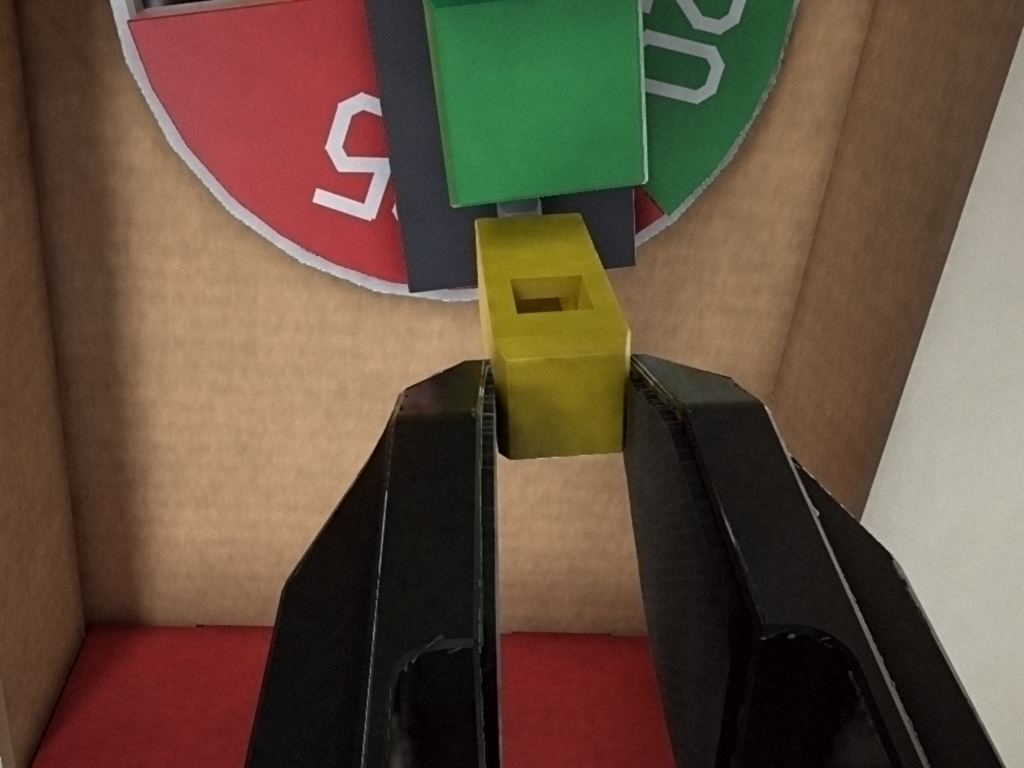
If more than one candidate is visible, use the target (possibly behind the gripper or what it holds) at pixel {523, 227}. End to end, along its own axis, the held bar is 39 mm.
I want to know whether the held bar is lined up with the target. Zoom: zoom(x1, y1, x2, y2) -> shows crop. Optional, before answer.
zoom(440, 150, 700, 410)
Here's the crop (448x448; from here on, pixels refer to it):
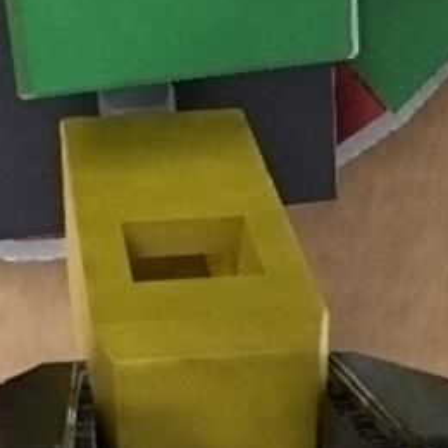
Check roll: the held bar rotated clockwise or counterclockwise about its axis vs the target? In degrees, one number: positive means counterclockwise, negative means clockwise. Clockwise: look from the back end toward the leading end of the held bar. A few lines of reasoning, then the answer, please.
Across its leading end, its midline runs from (64, 202) to (241, 191)
Matched to the target, that would run from (64, 207) to (241, 186)
So it's rolled about 3° clockwise
Final answer: -3
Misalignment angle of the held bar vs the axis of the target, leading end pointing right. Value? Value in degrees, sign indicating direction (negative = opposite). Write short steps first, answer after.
Leading end at (153, 197)
30 mm back along its center line: (199, 375)
If it were straight, that would be at (203, 370)
The difference has a component of 5.3 px left
At about 15.76 px/mm, that's 5.3 / 15.76 = 0.3 mm
Its back end leans asin(0.3 / 30) = 1° that way, so its leading end points right
Final answer: +1
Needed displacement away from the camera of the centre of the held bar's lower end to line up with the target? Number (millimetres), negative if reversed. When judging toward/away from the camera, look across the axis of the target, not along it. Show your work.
Leading end at (153, 197), target at (143, 133)
Gap along the axis ≈ 23.0 mm
Pushed straight on, it lands at (126, 103)
Its miss has a component of 33.3 px closer to the camera
Scale that way ≈ 10.5 px/mm
Offset = 33.3 / 10.5 = 3.2 mm
Final answer: +3.2
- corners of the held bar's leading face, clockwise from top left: (60, 117), (241, 106), (241, 272), (68, 283)
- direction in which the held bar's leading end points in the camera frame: [-0.08, -0.48, 0.87]
